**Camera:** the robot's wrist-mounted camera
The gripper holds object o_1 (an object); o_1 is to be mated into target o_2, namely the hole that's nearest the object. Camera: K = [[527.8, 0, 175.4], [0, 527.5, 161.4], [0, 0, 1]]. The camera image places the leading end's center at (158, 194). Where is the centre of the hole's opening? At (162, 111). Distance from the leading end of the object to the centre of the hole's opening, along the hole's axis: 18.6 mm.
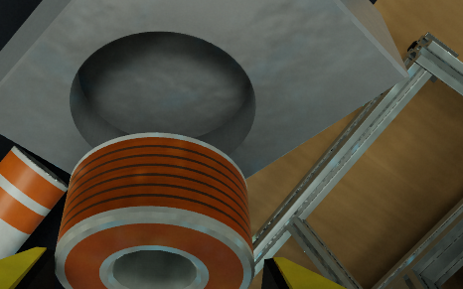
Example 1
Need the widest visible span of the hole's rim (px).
187 px
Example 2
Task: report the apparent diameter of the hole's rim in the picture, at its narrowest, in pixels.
142 px
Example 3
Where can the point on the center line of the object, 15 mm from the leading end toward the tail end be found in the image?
(155, 244)
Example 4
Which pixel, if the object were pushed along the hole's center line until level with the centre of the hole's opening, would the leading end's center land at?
(161, 142)
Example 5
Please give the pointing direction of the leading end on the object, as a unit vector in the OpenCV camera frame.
[0.02, -0.73, 0.69]
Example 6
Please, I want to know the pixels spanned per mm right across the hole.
3.9
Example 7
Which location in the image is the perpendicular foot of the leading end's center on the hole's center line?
(159, 163)
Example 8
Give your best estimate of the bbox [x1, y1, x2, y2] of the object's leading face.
[69, 130, 247, 244]
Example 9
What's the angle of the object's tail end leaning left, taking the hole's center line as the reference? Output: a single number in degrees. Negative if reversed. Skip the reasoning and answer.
0
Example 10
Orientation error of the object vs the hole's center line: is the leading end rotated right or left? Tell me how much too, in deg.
0°
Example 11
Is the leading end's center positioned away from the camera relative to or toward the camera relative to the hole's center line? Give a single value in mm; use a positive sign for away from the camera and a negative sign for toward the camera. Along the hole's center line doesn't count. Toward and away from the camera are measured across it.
11.1
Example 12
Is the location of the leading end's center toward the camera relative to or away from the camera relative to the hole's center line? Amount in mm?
Away, 11.1 mm
